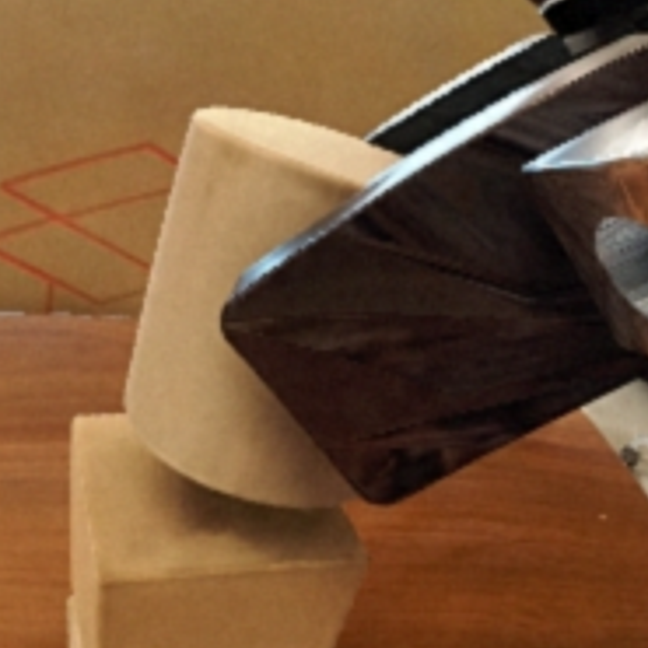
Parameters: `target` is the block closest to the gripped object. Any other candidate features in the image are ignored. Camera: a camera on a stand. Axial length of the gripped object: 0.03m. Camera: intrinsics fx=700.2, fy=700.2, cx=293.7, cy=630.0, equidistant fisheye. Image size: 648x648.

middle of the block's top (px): (210, 478)
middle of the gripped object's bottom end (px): (257, 422)
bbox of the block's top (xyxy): [70, 409, 375, 582]
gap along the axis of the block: 0.79 cm
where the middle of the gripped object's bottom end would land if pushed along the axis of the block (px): (244, 480)
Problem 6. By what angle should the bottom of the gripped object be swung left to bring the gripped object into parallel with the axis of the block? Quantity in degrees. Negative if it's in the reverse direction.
-6
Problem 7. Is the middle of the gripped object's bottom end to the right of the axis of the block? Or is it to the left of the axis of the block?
right
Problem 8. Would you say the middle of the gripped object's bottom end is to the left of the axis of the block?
no
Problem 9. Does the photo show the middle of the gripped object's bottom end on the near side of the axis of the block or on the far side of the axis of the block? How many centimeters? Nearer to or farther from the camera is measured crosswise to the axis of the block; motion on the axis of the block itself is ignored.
0.08 cm to the far side
